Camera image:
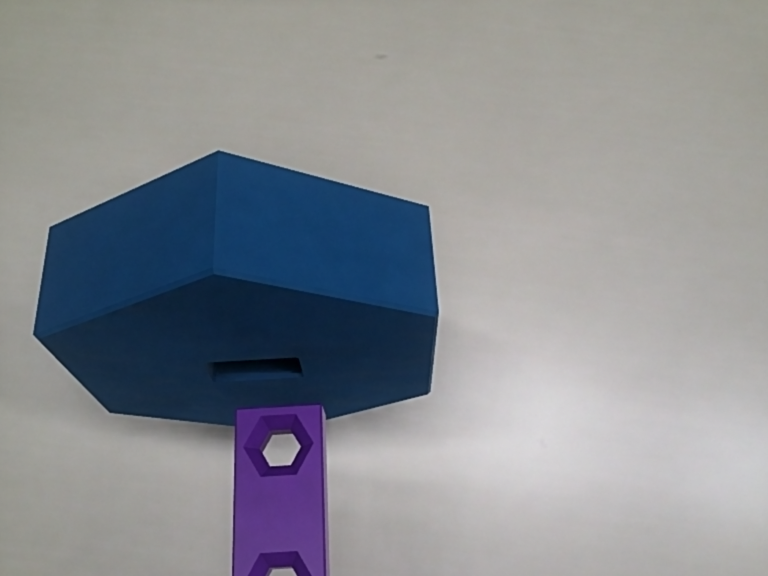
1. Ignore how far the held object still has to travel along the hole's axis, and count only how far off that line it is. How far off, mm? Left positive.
-3.9 mm
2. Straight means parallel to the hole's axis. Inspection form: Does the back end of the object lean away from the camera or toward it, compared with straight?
The back end leans 3° away from the camera.
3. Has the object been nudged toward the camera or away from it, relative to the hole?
Toward it
